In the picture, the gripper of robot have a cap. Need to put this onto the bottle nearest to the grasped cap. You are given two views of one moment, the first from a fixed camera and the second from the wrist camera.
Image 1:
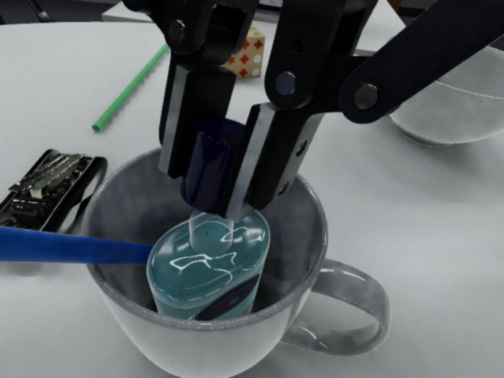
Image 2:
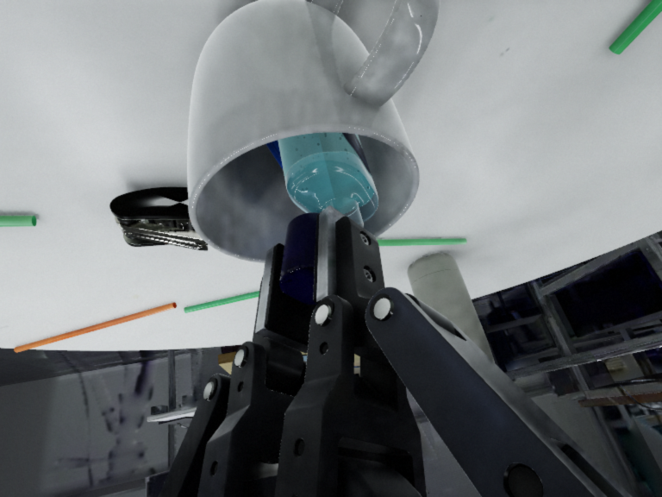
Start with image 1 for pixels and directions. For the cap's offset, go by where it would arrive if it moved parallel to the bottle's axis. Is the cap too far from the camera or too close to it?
Too far from the camera, by 12.0 mm.
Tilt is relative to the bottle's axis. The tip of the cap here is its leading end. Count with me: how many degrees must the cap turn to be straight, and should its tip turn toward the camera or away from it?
12 degrees, away from the camera.
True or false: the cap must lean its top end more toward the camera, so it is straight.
True
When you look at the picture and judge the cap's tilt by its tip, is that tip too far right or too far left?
The tip is too far left.
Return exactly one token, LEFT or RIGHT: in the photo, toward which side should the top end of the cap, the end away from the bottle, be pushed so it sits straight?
LEFT
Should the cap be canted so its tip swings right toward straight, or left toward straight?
Right
